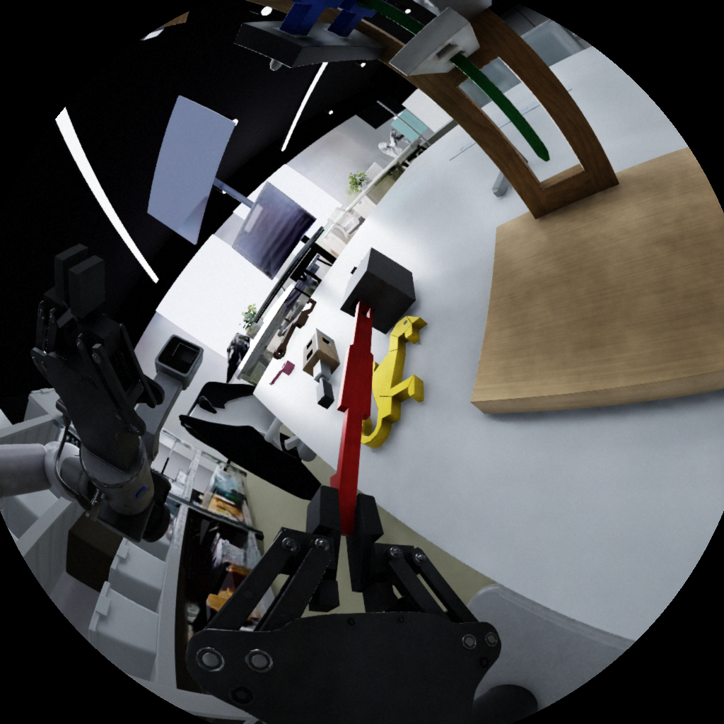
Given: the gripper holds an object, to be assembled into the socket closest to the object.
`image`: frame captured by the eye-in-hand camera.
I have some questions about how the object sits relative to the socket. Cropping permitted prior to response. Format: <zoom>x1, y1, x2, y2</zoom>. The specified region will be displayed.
<zoom>320, 270, 420, 370</zoom>
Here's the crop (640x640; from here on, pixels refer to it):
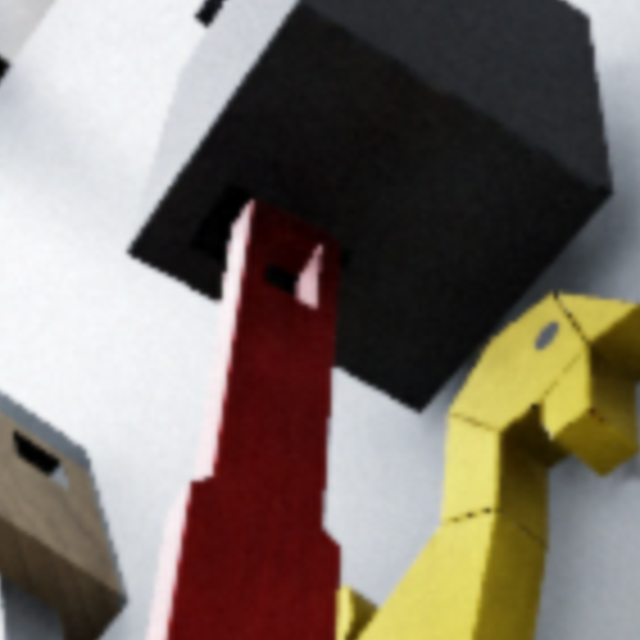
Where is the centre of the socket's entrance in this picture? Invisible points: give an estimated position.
(270, 248)
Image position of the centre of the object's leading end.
(288, 219)
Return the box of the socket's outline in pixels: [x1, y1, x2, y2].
[186, 183, 354, 311]
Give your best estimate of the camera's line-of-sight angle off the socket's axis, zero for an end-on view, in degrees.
33°
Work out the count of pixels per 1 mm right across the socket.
8.2
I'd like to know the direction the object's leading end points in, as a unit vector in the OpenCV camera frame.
[0.06, -0.67, 0.74]
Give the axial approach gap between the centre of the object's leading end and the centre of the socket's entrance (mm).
2.0 mm
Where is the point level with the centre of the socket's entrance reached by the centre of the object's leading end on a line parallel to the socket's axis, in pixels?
(290, 210)
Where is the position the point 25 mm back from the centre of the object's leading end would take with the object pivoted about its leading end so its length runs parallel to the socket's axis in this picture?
(268, 340)
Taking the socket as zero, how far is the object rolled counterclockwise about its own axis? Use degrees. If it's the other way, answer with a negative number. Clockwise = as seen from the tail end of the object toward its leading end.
3
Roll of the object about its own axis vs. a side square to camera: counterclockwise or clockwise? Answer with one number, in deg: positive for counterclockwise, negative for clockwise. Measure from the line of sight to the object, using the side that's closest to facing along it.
-23
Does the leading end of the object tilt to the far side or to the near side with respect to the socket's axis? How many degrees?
far side, 2°
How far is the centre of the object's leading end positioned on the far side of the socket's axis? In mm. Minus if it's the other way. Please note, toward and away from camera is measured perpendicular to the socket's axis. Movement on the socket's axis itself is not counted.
-5.9
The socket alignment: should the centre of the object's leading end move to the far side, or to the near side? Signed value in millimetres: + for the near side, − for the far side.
-5.9
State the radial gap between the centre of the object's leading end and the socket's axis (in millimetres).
6.1 mm
